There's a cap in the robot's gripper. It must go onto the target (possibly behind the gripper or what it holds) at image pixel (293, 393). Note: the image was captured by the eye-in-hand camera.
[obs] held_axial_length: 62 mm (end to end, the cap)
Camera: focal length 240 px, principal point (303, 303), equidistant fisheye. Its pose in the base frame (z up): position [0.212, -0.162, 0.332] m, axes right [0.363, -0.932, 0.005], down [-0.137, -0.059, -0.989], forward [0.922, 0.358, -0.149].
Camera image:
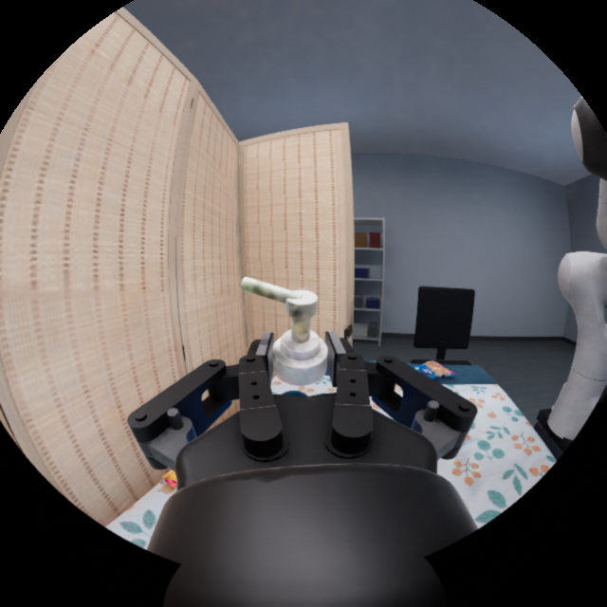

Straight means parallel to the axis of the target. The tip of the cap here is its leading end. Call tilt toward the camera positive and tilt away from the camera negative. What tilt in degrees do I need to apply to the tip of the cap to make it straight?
+20°
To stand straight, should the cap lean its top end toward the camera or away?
away
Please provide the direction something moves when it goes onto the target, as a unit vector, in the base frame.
[0.00, 0.00, -1.00]
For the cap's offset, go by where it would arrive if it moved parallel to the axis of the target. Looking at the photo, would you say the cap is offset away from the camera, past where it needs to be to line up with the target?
Yes
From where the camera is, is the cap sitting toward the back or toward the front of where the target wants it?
back
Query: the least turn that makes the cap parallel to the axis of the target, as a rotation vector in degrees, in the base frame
[-9, 18, 0]
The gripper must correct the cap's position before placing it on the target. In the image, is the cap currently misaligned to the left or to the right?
To the right
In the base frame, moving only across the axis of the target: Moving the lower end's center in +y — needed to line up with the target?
Yes
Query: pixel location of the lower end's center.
(299, 366)
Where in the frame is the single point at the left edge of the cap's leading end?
(272, 366)
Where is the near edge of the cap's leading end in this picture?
(299, 386)
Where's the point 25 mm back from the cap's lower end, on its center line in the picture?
(300, 337)
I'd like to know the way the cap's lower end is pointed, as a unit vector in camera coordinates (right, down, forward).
[-0.03, 0.88, 0.48]
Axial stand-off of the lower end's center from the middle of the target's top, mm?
19 mm
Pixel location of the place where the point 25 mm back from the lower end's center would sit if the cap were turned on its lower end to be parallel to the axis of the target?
(299, 331)
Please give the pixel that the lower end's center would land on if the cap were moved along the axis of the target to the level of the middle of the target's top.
(299, 391)
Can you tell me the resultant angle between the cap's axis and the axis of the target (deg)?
20
